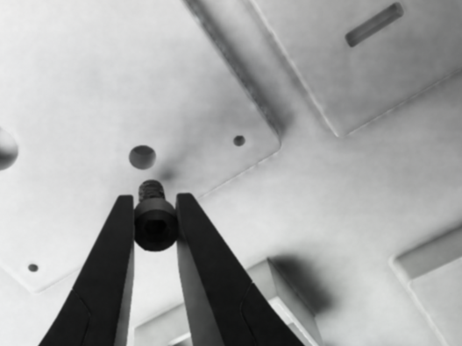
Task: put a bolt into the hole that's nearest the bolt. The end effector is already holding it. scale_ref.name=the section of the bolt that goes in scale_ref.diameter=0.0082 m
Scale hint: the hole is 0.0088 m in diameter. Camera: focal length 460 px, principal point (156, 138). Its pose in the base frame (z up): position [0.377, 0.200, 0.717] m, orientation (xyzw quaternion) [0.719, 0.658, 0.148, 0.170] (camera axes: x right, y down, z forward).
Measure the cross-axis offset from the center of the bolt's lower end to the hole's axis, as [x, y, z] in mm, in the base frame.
[-9.3, -1.8, 0.0]
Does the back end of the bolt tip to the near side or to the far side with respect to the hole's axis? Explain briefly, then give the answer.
If it were straight, the bolt would be seen about 33° from end-on
It's seen about 22° from end-on
Its back end leans 33 - 22 = 11° to the near side, so its leading end points to the far side
Final answer: near side
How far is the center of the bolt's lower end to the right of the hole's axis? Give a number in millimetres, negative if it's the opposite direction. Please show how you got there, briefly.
Leading end at (150, 190), hole at (142, 157)
Gap along the axis ≈ 5.6 mm
Pushed straight in, it lands at (151, 181)
Its miss has a component of 9.7 px right
Scale that way ≈ 3.01 px/mm
Offset = 9.7 / 3.01 = 3.2 mm
Final answer: +3.2
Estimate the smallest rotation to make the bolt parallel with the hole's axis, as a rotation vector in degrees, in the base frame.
[5, 10, 0]
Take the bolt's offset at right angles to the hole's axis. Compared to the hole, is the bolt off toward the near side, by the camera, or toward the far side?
Toward the far side, 9.0 mm.
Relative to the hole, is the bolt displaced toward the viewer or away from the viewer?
Away from the viewer
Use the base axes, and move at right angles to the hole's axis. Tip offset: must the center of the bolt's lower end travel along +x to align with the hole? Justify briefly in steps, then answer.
Move right ≈ -3.2 mm, along [0.15, 0.99, 0.00]
Move to the far side ≈ -9.0 mm, along [0.99, -0.15, 0.00]
x: -3.2 × 0.15 + -9.0 × 0.99 = -9.4 mm
Final answer: no
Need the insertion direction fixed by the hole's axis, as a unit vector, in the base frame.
[0.00, 0.00, -1.00]
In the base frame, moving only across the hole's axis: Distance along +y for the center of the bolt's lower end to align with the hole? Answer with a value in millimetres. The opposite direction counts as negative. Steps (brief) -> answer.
Move right ≈ -3.2 mm, along [0.15, 0.99, 0.00]
Move to the far side ≈ -9.0 mm, along [0.99, -0.15, 0.00]
y: -3.2 × 0.99 + -9.0 × -0.15 = -1.8 mm
Final answer: -1.8
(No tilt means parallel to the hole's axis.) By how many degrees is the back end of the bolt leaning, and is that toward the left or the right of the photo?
3°, toward the right.
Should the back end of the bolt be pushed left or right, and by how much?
Left, 3°
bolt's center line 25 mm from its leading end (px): (155, 225)
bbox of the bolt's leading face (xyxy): [138, 178, 163, 202]
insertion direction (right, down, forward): [0.01, -0.44, 0.90]
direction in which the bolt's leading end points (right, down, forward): [-0.06, -0.27, 0.96]
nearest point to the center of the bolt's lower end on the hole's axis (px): (142, 166)
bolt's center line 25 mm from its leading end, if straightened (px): (148, 239)
